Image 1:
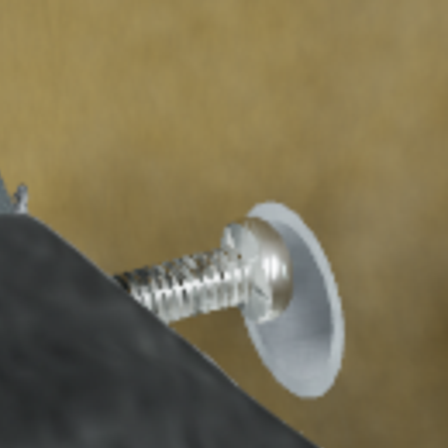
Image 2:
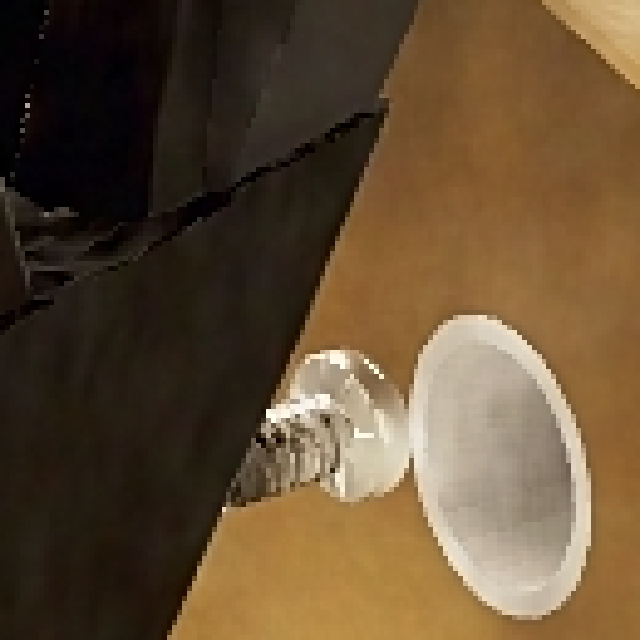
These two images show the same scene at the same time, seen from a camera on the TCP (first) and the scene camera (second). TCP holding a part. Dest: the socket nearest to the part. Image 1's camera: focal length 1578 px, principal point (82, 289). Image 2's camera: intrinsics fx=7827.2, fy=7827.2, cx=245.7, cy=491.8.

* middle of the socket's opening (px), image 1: (286, 300)
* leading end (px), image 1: (280, 262)
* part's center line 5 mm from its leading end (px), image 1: (212, 280)
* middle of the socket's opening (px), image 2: (498, 467)
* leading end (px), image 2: (380, 414)
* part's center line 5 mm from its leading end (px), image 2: (293, 444)
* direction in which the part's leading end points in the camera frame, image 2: [0.79, -0.27, 0.54]
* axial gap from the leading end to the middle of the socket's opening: 2.6 mm
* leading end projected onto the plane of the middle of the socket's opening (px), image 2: (426, 402)
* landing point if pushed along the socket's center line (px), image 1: (313, 254)
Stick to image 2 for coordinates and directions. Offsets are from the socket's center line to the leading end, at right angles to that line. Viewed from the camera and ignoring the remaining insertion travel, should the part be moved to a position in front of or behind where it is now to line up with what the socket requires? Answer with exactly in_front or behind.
in_front
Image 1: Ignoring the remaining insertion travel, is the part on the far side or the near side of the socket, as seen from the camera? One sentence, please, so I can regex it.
It is on the near side.
